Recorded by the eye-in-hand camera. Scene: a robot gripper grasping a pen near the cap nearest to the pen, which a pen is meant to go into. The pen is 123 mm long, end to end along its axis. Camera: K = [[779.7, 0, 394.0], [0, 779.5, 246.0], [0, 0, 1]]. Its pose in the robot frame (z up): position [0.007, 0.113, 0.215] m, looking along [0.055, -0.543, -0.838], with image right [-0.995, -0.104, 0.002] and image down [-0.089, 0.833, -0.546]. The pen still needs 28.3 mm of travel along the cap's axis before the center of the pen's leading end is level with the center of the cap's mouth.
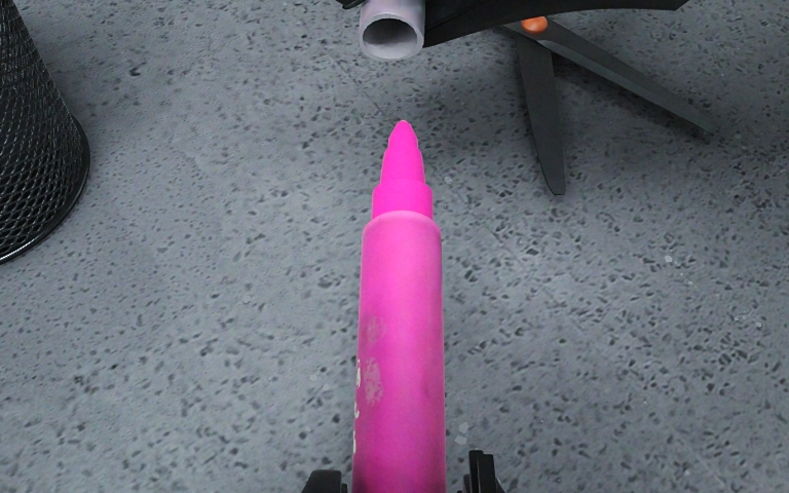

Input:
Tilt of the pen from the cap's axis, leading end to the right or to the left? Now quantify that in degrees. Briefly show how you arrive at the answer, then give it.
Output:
Leading end at (403, 122)
50 mm back along its center line: (400, 357)
If it were straight, that would be at (393, 350)
The difference has a component of 7.3 px to the right
At about 5.82 px/mm, that's 7.3 / 5.82 = 1.3 mm
Its rear end leans asin(1.3 / 50) = 1° that way, so its leading end points to the left
Answer: Left, 1 degree

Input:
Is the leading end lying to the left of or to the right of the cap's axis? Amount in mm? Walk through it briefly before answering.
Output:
Leading end at (403, 122), cap at (390, 39)
Gap along the axis ≈ 28.3 mm
Pushed straight in, it lands at (407, 22)
Its miss has a component of 16.6 px to the right
Scale that way ≈ 4.46 px/mm
Offset = 16.6 / 4.46 = 3.7 mm
Answer: Right, 3.7 mm

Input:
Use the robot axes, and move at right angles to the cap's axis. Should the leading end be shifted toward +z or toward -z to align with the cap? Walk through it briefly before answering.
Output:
Move to the right ≈ -3.7 mm, along [-1.00, -0.07, -0.03]
Move further from the camera ≈ 5.2 mm, along [0.03, -0.04, -1.00]
z: -3.7 × -0.03 + 5.2 × -1.0 = -5.1 mm
Answer: -z

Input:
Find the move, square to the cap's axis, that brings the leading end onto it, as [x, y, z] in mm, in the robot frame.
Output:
[3.9, 0.1, -5.0]

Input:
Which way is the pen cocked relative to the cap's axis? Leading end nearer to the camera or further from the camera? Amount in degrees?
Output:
Nearer, 3 degrees

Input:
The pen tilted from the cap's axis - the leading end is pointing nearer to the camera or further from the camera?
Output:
Nearer

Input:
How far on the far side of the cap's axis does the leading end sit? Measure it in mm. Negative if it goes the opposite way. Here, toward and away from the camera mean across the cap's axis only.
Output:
-5.2

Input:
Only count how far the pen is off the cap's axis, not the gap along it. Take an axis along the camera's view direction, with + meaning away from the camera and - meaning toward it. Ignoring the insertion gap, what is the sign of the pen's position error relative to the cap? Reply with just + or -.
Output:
-

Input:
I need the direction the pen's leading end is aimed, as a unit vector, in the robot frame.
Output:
[0.09, -0.99, 0.10]

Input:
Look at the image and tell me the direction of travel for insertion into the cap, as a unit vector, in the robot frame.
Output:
[0.07, -1.00, 0.04]

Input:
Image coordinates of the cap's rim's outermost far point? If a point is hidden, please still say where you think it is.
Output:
(389, 59)

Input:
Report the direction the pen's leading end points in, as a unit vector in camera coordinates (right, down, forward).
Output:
[0.01, -0.89, 0.46]

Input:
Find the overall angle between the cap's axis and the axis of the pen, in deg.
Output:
4 degrees
